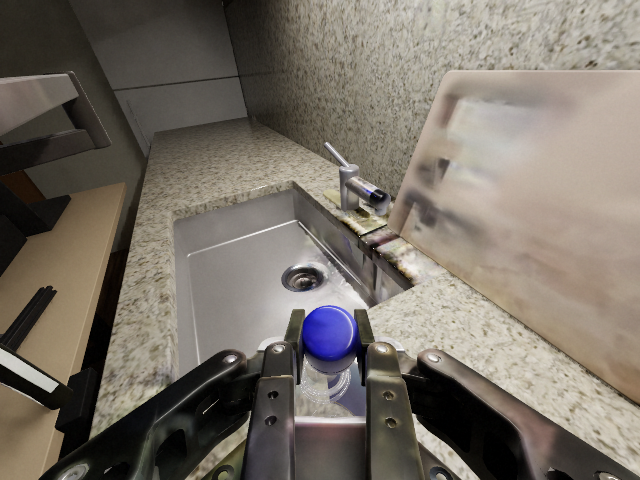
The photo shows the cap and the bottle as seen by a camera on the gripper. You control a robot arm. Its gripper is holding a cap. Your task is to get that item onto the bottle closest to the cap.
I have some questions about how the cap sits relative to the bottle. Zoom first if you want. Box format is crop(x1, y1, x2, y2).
crop(260, 300, 380, 420)
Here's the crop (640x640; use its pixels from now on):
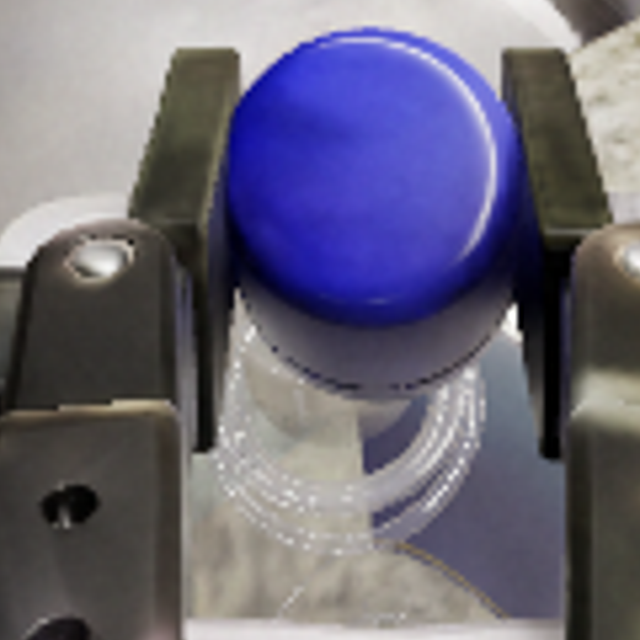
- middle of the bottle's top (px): x=323, y=280
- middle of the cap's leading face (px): x=376, y=249
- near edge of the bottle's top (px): x=334, y=393
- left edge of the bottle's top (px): x=211, y=295
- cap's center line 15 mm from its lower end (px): x=371, y=190
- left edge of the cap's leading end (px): x=235, y=268
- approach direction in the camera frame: [0.08, 0.81, 0.59]
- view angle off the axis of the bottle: 30 degrees
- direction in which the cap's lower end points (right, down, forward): [0.07, 0.70, 0.71]
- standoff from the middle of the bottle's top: 9 mm
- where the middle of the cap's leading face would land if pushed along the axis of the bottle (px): x=381, y=292
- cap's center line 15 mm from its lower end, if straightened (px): x=368, y=167
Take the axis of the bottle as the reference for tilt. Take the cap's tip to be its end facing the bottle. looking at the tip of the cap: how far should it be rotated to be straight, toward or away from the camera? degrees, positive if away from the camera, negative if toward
-10°
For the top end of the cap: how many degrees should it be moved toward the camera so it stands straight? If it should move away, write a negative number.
-10°
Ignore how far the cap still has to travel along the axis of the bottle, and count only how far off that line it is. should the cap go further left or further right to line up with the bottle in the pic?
further left
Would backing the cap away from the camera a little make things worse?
No
